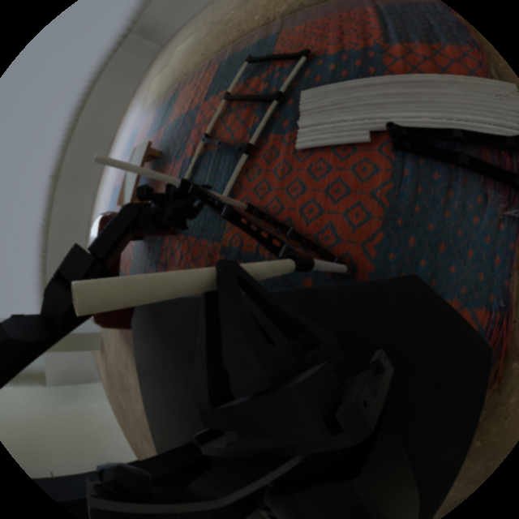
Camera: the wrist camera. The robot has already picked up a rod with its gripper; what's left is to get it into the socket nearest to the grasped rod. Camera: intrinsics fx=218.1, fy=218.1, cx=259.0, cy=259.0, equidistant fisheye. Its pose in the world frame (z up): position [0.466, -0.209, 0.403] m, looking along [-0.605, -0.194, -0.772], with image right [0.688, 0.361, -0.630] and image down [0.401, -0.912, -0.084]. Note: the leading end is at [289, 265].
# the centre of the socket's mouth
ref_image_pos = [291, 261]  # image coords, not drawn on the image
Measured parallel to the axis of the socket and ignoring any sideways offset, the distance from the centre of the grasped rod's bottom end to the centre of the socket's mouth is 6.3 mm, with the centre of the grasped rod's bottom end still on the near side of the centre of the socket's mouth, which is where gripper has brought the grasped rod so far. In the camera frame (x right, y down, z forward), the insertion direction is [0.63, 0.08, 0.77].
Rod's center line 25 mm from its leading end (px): [276, 268]
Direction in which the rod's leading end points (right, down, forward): [0.55, -0.05, 0.83]
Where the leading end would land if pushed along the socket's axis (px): [292, 266]
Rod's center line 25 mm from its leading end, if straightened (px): [274, 264]

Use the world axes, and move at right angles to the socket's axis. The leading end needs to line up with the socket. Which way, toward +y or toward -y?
+y

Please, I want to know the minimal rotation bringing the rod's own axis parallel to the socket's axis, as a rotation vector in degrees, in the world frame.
[-5, -8, 0]

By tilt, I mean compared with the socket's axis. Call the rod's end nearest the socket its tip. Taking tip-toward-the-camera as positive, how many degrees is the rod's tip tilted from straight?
-6 degrees

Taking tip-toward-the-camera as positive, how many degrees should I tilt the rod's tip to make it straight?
6 degrees

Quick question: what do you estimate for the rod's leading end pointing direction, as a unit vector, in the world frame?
[-0.14, 0.08, -0.99]

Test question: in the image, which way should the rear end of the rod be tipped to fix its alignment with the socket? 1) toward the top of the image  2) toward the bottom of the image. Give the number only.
1

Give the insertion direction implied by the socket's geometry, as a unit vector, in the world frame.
[0.00, 0.00, -1.00]

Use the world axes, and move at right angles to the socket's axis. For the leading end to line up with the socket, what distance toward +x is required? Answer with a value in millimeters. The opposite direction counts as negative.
-3.7

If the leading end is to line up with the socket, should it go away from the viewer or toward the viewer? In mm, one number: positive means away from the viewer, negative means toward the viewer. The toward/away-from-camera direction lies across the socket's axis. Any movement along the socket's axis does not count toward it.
+2.4

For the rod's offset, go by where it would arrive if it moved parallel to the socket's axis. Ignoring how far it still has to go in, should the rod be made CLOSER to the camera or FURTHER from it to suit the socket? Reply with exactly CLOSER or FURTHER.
FURTHER
